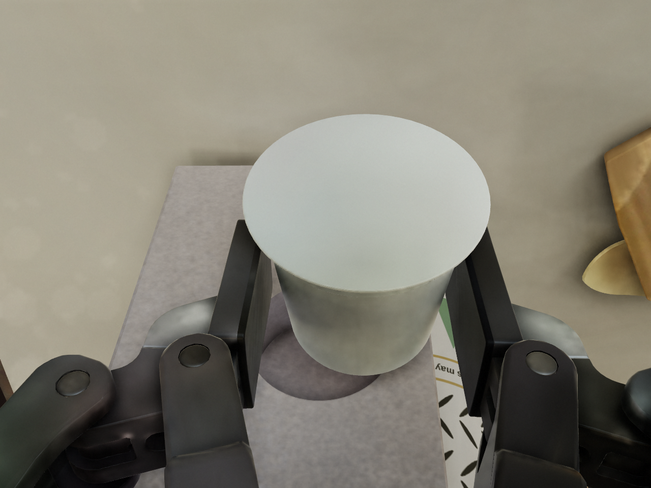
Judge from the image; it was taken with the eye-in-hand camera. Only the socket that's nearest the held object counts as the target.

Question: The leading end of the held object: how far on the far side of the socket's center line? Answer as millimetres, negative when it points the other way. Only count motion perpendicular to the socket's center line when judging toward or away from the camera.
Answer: -3.6
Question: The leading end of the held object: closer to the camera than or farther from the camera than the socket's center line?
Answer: Closer
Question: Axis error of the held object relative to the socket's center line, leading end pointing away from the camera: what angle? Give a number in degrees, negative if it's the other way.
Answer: 5
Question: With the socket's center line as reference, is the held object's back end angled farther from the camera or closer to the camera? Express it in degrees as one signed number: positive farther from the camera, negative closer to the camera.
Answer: -5
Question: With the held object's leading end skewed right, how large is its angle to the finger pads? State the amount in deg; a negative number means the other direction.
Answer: 2
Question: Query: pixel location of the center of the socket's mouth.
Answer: x=321, y=335
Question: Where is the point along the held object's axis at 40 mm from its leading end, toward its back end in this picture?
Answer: x=364, y=206
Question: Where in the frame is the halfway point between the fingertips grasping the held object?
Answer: x=360, y=248
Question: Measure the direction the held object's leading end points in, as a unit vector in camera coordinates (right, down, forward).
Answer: [0.03, 0.64, 0.77]
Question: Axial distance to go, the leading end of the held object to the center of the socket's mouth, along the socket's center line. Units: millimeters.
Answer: 15.2 mm
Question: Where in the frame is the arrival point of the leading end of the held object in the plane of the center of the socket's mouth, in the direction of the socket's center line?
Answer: x=360, y=345
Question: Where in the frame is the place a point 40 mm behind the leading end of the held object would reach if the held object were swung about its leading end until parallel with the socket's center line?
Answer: x=363, y=194
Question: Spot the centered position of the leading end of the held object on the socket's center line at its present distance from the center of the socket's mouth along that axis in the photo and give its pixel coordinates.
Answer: x=319, y=301
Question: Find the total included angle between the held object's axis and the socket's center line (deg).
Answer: 5°
